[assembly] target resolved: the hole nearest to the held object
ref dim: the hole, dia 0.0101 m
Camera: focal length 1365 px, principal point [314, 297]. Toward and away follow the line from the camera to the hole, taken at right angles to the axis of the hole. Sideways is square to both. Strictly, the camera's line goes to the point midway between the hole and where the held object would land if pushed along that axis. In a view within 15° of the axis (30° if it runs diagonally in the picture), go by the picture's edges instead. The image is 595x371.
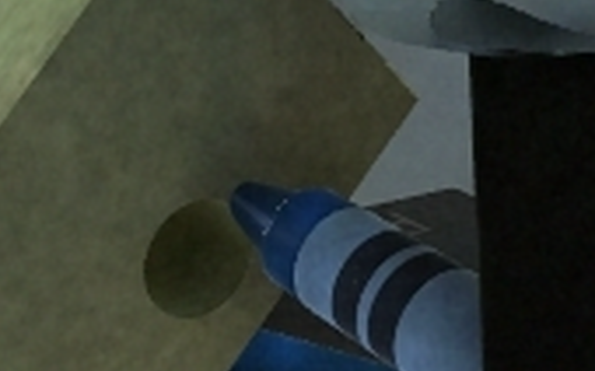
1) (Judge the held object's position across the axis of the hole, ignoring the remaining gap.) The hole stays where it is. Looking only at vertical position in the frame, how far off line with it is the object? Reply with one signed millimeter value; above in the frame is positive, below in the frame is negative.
+5.9 mm
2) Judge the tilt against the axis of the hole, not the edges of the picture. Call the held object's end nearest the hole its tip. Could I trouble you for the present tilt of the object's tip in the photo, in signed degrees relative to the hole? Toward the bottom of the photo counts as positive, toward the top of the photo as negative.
-3°
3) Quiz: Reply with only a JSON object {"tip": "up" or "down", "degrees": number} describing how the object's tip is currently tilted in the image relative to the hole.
{"tip": "up", "degrees": 3}
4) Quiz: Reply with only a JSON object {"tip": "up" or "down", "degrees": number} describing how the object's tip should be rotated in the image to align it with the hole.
{"tip": "down", "degrees": 3}
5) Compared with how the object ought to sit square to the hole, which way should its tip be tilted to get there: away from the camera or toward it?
Away from the camera
